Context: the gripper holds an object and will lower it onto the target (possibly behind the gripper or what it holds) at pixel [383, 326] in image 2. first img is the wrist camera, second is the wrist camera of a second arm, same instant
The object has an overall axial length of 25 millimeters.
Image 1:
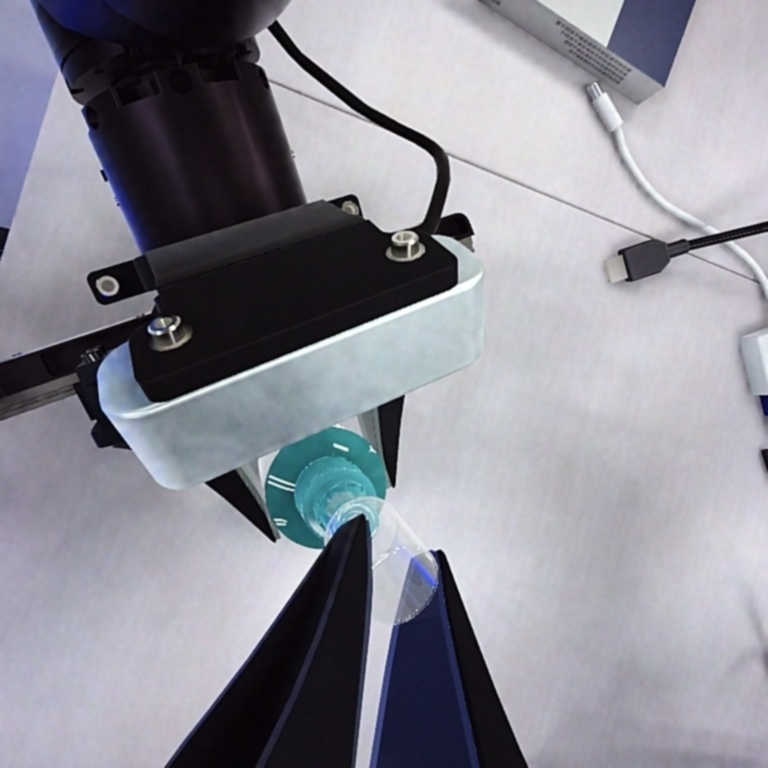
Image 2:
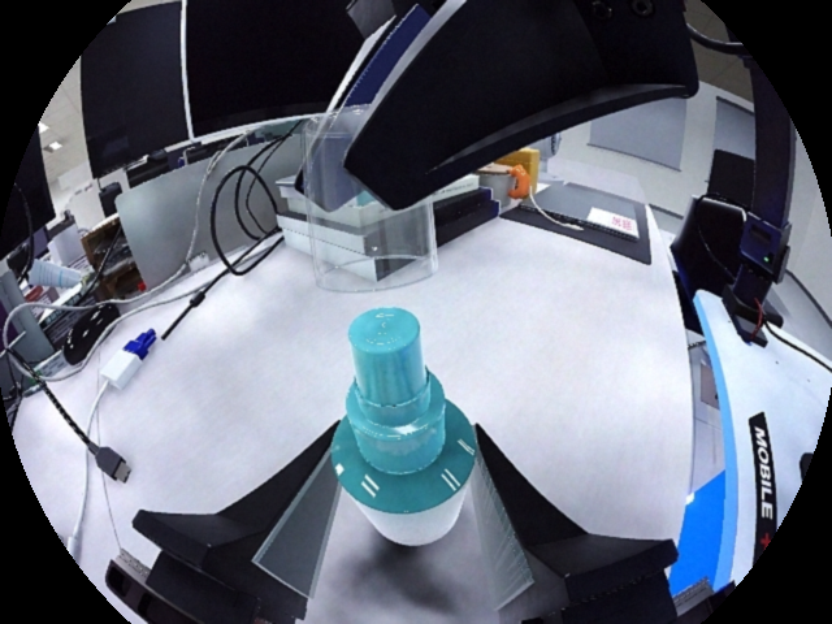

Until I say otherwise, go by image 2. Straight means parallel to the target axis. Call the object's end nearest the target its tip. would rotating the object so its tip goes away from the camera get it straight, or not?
yes
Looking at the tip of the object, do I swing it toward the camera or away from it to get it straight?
Away
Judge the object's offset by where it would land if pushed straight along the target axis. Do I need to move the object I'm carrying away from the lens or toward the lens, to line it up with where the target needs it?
I need to move it away from the lens.
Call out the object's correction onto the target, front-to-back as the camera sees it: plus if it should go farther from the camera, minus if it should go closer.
+1.7 mm
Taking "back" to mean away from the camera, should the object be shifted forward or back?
back
